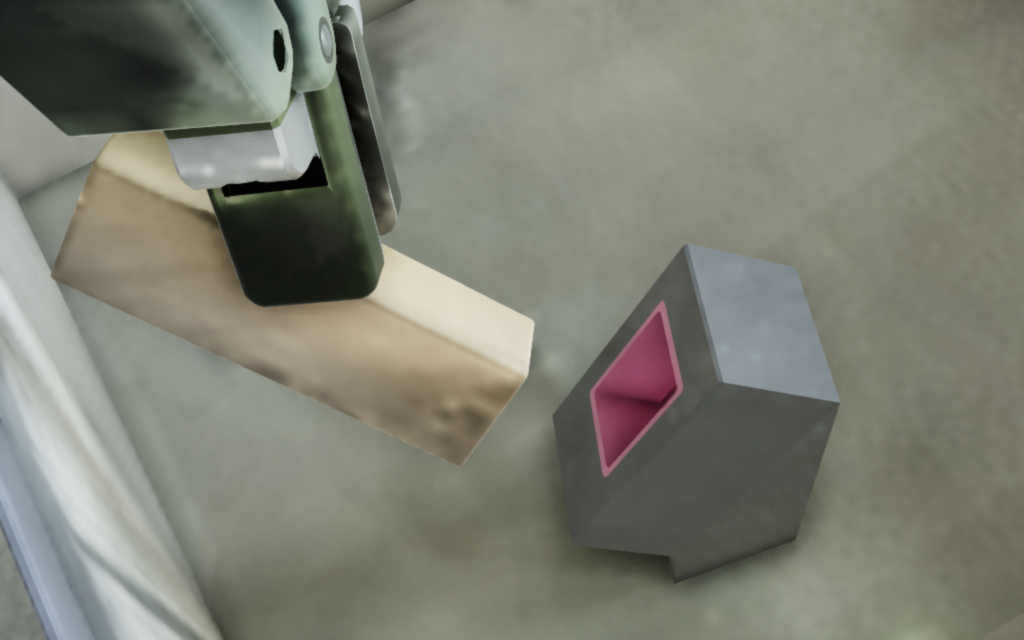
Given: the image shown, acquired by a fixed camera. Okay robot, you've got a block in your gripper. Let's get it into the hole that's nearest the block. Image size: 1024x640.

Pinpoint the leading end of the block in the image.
[498, 394]
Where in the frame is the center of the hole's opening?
[633, 391]
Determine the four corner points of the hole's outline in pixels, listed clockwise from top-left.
[659, 309], [678, 389], [607, 469], [593, 392]
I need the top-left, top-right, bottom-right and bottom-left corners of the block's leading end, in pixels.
[536, 319], [530, 375], [461, 469], [470, 411]
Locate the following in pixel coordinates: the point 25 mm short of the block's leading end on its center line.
[368, 333]
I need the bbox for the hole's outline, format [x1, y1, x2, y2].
[593, 309, 678, 469]
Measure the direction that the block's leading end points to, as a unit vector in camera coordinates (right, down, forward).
[0.88, 0.43, 0.23]
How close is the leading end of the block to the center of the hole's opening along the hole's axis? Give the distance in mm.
23.5 mm
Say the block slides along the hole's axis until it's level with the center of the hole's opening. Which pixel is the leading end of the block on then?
[618, 413]
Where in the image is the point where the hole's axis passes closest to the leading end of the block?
[511, 370]
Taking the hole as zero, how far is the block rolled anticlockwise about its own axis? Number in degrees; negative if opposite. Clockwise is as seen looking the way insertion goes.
9
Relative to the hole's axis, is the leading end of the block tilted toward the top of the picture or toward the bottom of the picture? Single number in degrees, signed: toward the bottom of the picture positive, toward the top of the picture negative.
16
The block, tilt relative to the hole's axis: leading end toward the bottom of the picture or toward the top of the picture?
down
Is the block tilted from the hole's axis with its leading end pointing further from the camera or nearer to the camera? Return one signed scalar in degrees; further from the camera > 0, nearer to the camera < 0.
-8
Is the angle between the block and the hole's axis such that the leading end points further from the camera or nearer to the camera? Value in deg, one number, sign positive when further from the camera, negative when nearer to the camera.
-8
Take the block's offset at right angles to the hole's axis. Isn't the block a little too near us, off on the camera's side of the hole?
No
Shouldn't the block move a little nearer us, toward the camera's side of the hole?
Yes
